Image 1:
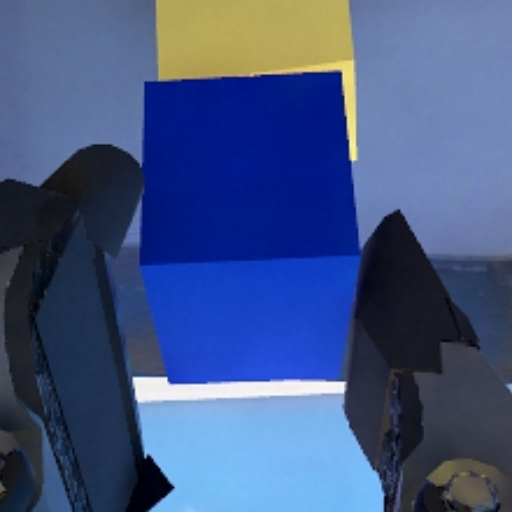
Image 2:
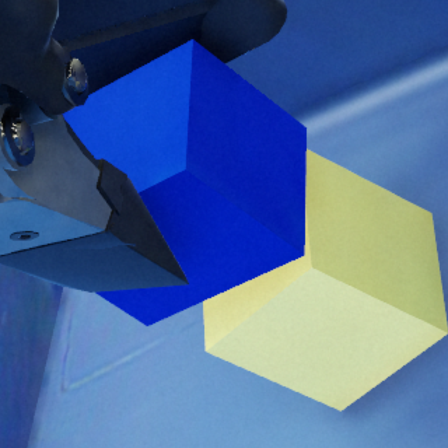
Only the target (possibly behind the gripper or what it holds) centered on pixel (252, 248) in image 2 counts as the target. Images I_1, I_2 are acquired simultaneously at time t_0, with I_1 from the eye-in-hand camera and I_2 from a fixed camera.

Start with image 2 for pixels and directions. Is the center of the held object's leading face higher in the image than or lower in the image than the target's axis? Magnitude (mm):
higher, 1.2 mm
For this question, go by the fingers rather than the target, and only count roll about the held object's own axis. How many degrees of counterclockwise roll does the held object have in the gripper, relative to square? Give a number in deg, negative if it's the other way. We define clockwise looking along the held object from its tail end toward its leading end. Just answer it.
-0.2
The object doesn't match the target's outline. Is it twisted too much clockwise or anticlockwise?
clockwise
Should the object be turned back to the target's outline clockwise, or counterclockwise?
counterclockwise
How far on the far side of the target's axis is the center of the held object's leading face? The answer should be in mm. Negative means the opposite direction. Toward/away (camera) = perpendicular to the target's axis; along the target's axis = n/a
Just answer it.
+3.8
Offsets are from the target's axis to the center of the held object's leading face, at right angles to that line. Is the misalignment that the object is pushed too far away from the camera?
Yes
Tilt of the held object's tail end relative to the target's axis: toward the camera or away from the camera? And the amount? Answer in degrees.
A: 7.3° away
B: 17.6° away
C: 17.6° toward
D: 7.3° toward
D
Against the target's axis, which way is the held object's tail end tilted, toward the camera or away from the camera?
toward
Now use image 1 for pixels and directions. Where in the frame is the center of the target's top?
(266, 127)
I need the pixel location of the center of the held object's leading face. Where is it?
(245, 159)
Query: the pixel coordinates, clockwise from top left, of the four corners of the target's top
(157, 86), (356, 59), (357, 162), (195, 180)
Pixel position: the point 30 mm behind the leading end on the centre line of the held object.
(251, 329)
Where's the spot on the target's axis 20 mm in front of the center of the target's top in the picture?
(272, 247)
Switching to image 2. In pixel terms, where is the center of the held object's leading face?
(226, 227)
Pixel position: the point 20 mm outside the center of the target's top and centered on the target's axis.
(161, 203)
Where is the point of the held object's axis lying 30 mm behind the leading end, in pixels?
(109, 144)
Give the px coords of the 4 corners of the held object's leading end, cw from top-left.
(155, 202), (306, 127), (304, 255), (147, 326)
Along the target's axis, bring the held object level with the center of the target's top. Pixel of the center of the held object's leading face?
(245, 236)
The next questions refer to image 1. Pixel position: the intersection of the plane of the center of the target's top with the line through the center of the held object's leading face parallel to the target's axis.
(244, 135)
